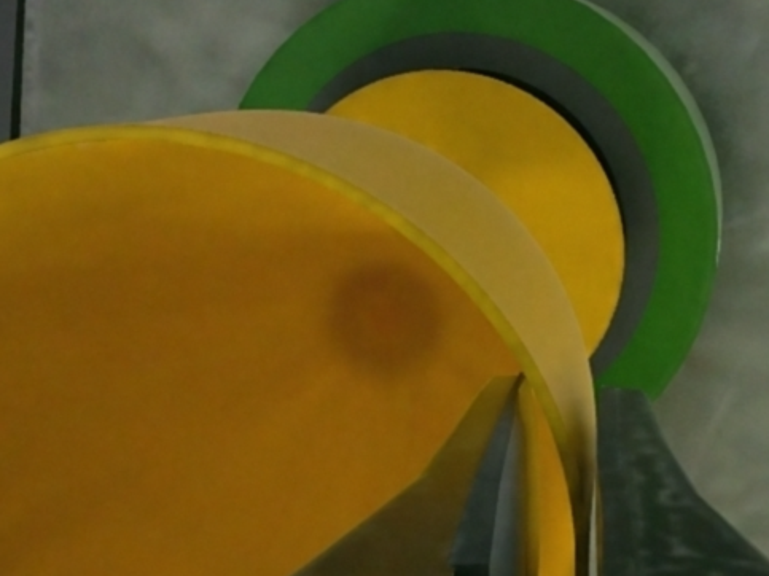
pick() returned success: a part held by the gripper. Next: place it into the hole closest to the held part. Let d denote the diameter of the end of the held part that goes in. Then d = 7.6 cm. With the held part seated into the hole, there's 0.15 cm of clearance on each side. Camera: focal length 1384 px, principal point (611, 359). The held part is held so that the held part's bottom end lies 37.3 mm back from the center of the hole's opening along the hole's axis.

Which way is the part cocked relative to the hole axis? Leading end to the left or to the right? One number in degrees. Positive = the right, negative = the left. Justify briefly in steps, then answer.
Leading end at (446, 251)
50 mm back along its center line: (398, 301)
If it were straight, that would be at (387, 291)
The difference has a component of 11.3 px to the right
At about 5.5 px/mm, that's 11.3 / 5.5 = 2.1 mm
Its back end leans asin(2.1 / 50) = 2° that way, so its leading end points to the left
Final answer: -2
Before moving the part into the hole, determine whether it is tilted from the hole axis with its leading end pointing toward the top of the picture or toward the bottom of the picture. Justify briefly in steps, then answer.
Leading end at (446, 251)
50 mm back along its center line: (398, 301)
If it were straight, that would be at (387, 291)
The difference has a component of 10.5 px toward the bottom of the picture
At about 5.53 px/mm, that's 10.5 / 5.53 = 1.9 mm
Its back end leans asin(1.9 / 50) = 2° that way, so its leading end points toward the top of the picture
Final answer: up
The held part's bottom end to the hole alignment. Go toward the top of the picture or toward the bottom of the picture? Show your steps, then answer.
Leading end at (446, 251), hole at (461, 235)
Gap along the axis ≈ 37.3 mm
Pushed straight in, it lands at (478, 229)
Its miss has a component of 5.8 px toward the top of the picture
Scale that way ≈ 4.15 px/mm
Offset = 5.8 / 4.15 = 1.4 mm
Final answer: down
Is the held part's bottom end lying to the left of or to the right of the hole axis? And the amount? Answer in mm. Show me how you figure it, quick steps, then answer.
Leading end at (446, 251), hole at (461, 235)
Gap along the axis ≈ 37.3 mm
Pushed straight in, it lands at (478, 229)
Its miss has a component of 17.5 px to the right
Scale that way ≈ 4.11 px/mm
Offset = 17.5 / 4.11 = 4.3 mm
Final answer: right, 4.3 mm
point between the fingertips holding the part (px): (563, 362)
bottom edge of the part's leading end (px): (451, 421)
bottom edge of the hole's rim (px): (465, 395)
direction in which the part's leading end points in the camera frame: [0.05, -0.25, 0.97]
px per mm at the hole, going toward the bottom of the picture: 4.1
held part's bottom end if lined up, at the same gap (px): (426, 258)
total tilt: 3°
